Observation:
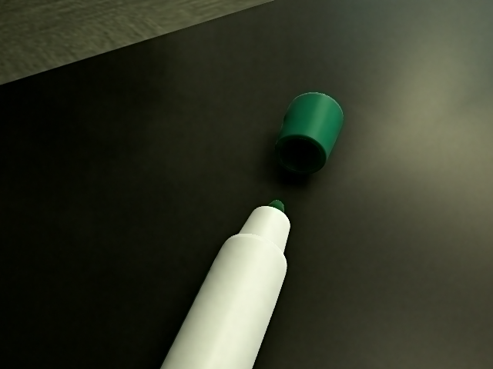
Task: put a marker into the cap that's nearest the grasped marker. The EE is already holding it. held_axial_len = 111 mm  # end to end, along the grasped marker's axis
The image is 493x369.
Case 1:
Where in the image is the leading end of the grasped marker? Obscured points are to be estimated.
(278, 204)
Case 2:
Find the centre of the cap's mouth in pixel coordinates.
(299, 155)
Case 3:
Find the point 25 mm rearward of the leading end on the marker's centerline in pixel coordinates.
(249, 269)
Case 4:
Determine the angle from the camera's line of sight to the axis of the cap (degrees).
41
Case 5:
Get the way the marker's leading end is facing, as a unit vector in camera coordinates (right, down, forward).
[0.32, -0.62, 0.72]
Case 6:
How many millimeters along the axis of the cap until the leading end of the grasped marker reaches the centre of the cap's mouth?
24 mm
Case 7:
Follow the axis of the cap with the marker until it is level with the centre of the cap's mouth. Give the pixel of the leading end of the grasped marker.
(300, 151)
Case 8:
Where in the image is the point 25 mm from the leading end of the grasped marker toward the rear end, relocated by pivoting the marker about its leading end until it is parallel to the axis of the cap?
(249, 271)
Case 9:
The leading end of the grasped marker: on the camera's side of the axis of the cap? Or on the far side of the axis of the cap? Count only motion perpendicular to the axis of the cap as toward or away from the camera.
Camera's side
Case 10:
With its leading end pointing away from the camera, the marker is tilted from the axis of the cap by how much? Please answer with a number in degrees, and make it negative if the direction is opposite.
2
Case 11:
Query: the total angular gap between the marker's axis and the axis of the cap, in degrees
2
